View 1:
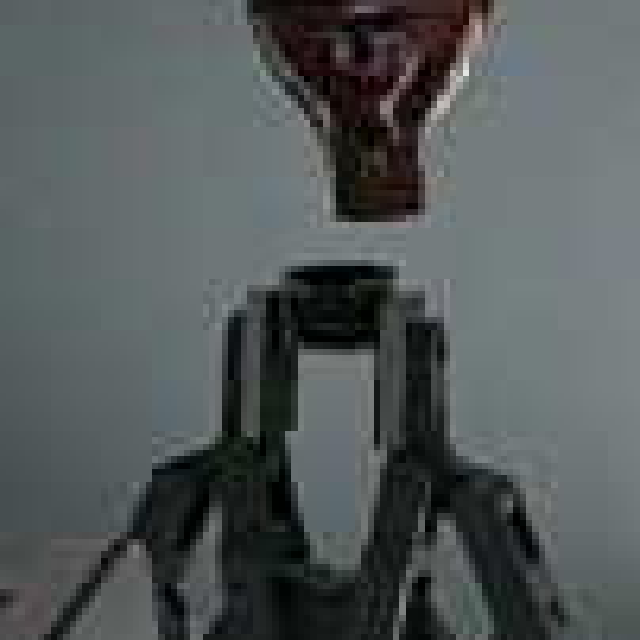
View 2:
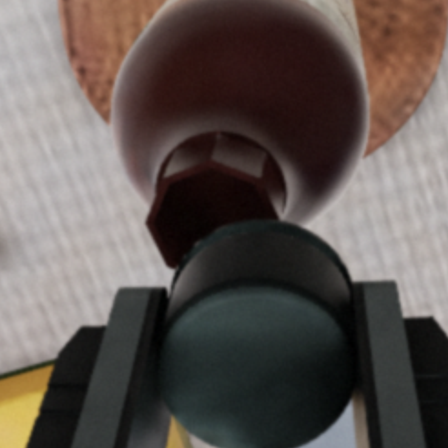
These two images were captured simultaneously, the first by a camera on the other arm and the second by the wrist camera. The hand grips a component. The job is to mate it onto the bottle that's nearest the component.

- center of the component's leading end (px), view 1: (337, 273)
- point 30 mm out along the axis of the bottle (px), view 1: (384, 327)
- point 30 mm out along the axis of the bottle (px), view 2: (186, 322)
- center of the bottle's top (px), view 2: (212, 223)
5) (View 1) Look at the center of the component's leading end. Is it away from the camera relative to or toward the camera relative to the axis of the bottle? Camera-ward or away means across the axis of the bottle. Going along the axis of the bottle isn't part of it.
toward
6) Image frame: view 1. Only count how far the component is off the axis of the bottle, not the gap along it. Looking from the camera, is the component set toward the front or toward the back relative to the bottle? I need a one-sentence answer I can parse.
It is set toward the front.
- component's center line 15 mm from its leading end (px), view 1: (340, 331)
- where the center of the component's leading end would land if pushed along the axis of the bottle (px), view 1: (334, 218)
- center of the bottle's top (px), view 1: (378, 213)
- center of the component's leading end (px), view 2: (262, 302)
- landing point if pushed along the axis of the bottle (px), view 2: (267, 258)
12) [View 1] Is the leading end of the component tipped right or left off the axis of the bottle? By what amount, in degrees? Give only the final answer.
right, 1°
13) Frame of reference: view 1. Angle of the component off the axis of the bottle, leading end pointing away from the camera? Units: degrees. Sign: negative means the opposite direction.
1
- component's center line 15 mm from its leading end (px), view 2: (257, 362)
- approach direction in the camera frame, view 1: [-0.01, -0.96, -0.27]
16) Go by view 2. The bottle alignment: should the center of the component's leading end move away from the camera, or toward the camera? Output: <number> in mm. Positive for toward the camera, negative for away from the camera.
5
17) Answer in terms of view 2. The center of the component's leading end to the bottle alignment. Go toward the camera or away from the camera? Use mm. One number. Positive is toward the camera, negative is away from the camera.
5
